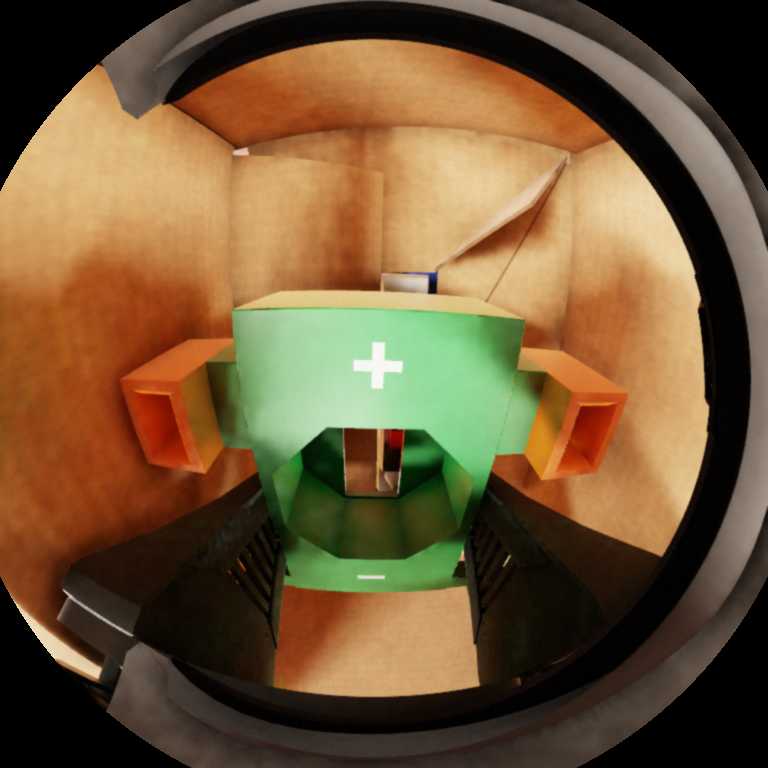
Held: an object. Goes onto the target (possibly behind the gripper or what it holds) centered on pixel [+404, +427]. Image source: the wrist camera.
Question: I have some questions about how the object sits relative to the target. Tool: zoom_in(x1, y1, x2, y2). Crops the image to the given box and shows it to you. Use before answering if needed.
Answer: zoom_in(150, 240, 500, 590)
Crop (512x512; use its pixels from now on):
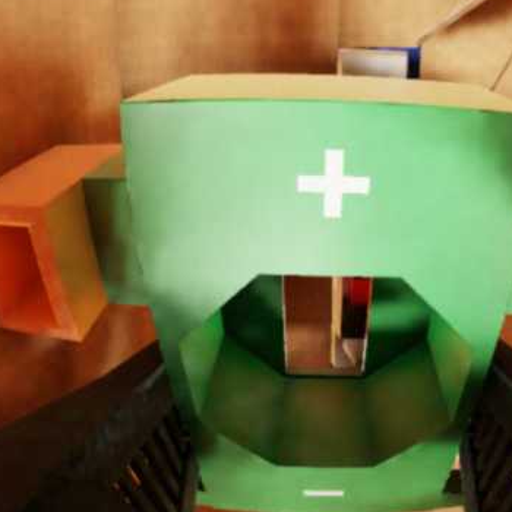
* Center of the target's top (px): (371, 273)
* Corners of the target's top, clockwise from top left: (342, 190), (411, 192), (395, 340), (337, 340)
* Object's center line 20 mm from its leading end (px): (326, 349)
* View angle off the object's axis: 34°
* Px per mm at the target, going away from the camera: 3.5
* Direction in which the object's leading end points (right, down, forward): [-0.03, -0.40, 0.92]
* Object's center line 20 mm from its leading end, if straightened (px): (325, 348)
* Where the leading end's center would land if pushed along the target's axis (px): (326, 285)

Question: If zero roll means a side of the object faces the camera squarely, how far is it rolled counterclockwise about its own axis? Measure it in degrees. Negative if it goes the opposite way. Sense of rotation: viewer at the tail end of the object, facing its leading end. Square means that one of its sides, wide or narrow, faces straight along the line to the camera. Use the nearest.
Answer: -1

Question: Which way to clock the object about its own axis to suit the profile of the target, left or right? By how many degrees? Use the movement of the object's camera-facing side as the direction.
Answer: 1° left

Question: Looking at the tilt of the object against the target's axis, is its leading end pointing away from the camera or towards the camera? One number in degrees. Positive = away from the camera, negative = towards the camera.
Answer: -1

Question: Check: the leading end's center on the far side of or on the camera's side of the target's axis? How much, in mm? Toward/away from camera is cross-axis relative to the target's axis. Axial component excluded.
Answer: 3 mm to the far side

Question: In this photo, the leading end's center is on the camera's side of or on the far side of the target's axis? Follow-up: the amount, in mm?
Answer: 3 mm to the far side
